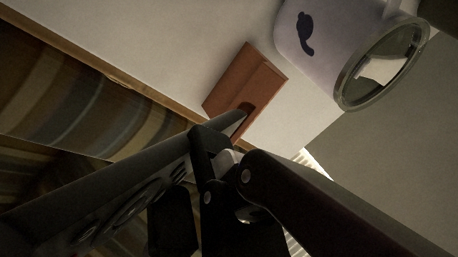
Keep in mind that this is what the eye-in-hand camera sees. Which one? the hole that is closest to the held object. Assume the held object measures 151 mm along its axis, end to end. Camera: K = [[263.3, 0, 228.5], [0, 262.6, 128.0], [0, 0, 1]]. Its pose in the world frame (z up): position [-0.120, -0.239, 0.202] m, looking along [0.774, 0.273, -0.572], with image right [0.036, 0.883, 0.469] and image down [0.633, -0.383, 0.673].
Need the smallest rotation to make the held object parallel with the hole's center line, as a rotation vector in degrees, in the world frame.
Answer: [-1, 1, -1]
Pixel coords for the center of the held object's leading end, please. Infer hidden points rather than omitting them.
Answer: (226, 127)
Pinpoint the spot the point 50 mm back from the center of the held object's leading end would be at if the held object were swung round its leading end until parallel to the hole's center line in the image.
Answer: (197, 146)
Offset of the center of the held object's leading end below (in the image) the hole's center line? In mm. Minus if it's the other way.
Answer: -2.0
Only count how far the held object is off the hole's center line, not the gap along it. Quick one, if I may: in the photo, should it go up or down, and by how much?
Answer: Down, 2.0 mm
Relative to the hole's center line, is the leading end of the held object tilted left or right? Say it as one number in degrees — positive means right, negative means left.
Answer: +1
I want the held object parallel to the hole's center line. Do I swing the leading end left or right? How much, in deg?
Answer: left, 1 degree
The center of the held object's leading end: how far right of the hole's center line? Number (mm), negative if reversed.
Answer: +5.8
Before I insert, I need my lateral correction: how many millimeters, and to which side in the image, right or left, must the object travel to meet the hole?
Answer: 5.8 mm, left
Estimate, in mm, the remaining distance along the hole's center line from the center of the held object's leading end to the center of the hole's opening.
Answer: Unclear at this size: roughly 29 to 54 mm. A closer look would help.
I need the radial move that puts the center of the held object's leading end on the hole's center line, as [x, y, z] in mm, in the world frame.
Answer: [2.6, -4.8, -2.9]
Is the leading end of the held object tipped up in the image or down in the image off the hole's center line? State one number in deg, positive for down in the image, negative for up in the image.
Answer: 0
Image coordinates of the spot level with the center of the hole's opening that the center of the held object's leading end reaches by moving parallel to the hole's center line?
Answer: (242, 116)
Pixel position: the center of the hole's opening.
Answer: (236, 118)
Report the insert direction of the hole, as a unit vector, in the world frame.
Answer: [0.57, 0.63, -0.52]
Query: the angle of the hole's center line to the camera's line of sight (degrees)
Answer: 21 degrees
